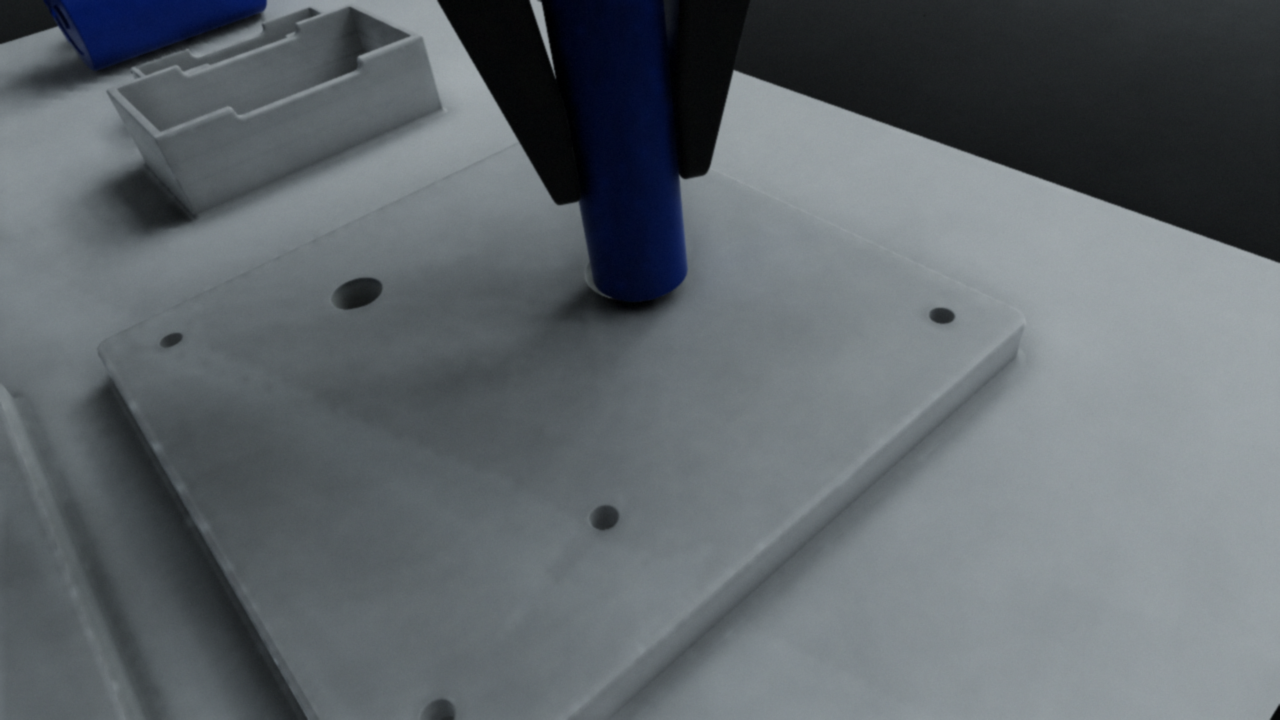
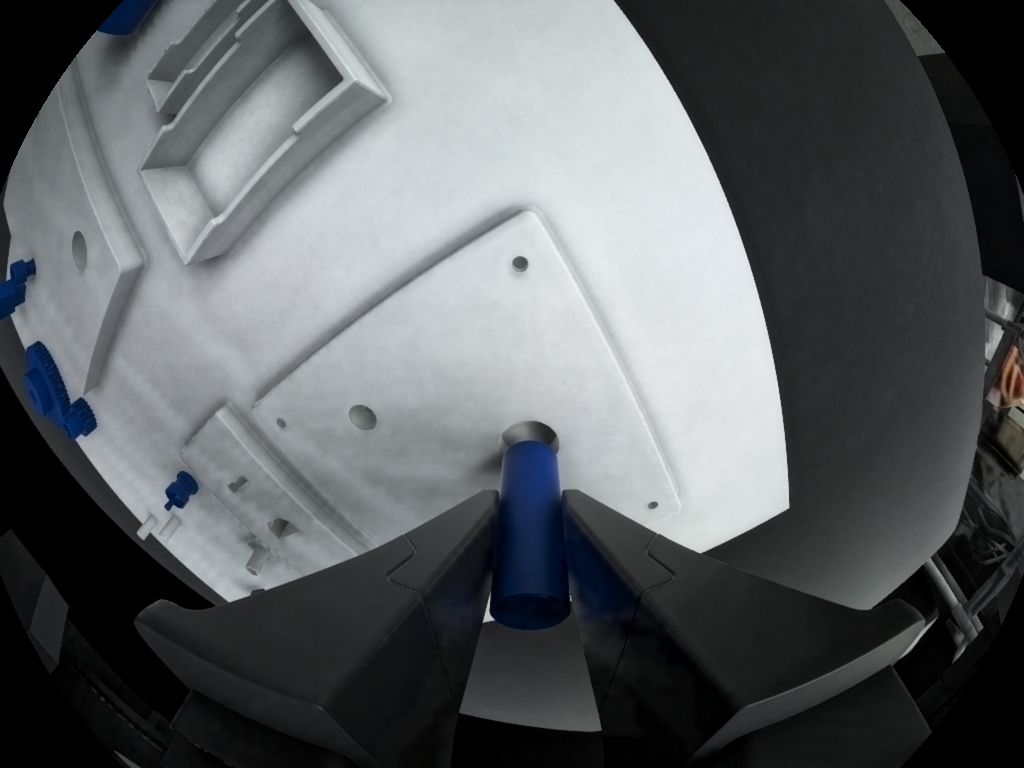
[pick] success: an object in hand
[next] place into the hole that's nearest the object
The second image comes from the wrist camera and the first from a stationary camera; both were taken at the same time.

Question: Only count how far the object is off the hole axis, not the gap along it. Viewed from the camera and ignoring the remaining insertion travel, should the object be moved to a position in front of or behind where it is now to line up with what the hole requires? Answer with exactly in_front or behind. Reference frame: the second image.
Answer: in_front
